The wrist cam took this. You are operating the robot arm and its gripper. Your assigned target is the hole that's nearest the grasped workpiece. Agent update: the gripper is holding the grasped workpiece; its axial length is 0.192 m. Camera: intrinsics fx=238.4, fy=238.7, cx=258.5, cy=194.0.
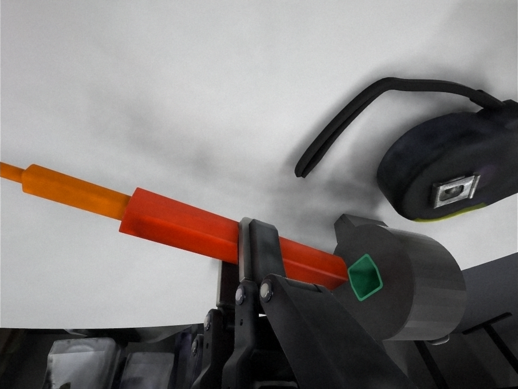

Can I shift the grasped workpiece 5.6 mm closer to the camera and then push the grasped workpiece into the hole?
Not yet. Swing the grasped workpiece's tail end 8° down in the image and 6° farther from the camera, pivoting on its leading end. Then make that move, and guide it straight in.

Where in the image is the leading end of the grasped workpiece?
(336, 273)

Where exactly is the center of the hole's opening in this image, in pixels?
(363, 277)

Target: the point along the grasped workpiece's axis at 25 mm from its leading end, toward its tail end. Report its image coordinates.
(307, 264)

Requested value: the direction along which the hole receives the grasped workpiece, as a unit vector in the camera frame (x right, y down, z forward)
[0.93, 0.19, 0.32]

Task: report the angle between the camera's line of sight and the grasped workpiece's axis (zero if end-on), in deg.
46

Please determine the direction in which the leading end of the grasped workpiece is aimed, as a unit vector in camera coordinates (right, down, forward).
[0.86, 0.35, 0.36]

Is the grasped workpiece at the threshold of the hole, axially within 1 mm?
no

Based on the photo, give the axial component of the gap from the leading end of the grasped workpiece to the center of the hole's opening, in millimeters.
18.0

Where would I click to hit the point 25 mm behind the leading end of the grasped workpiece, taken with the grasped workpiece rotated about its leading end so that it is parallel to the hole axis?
(304, 270)

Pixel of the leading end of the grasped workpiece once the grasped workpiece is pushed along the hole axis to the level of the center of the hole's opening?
(357, 276)
